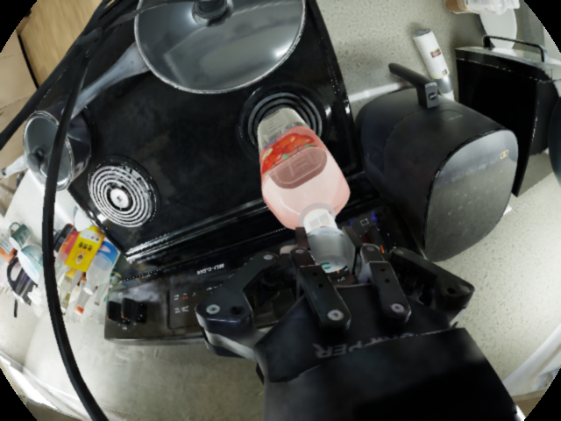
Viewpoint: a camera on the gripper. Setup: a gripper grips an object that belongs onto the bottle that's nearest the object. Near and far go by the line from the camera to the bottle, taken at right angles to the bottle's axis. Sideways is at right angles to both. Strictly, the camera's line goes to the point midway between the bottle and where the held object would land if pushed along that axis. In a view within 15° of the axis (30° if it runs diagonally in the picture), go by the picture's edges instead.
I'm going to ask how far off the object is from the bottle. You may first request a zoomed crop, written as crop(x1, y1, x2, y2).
crop(280, 200, 380, 300)
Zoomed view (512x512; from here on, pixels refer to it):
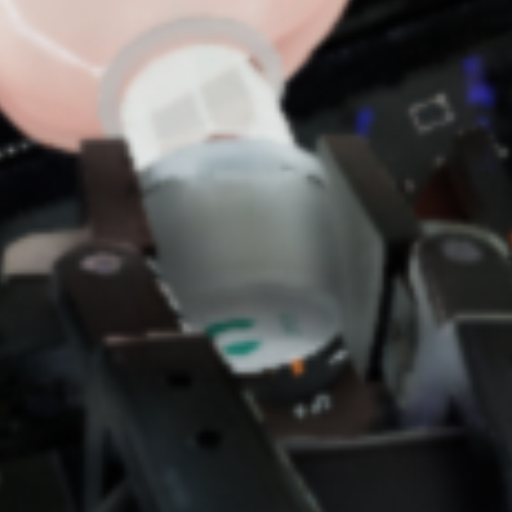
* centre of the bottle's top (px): (223, 188)
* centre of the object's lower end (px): (225, 194)
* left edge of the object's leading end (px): (124, 213)
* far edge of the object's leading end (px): (246, 241)
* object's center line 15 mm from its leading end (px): (237, 284)
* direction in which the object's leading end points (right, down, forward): [0.00, -0.78, 0.62]
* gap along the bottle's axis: 6 mm
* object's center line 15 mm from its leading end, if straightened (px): (251, 268)
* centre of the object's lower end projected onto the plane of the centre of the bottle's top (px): (215, 164)
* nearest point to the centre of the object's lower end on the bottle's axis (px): (233, 217)
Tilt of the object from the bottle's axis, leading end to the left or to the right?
right
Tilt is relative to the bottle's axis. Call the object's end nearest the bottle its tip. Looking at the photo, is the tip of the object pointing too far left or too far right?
It's pointing too far right.
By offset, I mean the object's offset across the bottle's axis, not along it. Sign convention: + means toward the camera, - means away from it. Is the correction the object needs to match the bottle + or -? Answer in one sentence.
The correction is -.
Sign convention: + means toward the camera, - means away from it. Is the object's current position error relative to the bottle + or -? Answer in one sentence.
The error is +.
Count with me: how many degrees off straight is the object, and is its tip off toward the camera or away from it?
11 degrees, toward the camera.
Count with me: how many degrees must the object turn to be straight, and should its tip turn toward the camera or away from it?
11 degrees, away from the camera.
